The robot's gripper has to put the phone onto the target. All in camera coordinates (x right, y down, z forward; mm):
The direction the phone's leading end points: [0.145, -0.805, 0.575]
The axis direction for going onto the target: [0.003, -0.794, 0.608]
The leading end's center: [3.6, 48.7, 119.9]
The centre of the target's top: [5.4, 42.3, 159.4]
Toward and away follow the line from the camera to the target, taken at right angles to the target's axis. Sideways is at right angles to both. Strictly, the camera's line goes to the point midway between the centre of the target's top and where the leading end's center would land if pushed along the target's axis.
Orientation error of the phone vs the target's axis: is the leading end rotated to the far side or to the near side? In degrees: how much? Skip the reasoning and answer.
1.6 degrees to the near side
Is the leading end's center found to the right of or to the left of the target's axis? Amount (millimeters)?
1 mm left
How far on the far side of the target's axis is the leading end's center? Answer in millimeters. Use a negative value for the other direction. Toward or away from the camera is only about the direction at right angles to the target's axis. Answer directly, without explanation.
-27
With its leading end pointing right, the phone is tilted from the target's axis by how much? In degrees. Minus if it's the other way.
8.2
